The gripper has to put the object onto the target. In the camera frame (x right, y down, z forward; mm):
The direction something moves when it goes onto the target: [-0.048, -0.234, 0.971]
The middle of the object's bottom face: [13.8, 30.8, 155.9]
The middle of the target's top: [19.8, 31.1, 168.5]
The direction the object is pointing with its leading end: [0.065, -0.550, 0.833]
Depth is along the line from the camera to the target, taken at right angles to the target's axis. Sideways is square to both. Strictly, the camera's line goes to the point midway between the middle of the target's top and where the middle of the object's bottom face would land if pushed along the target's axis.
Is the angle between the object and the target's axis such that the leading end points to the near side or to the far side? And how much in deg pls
Near side, 17°
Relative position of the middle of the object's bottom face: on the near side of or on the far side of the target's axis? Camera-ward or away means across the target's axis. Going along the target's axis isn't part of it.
Near side
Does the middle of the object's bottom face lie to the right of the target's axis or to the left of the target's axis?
Left
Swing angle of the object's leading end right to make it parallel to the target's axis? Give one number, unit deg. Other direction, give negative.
-12
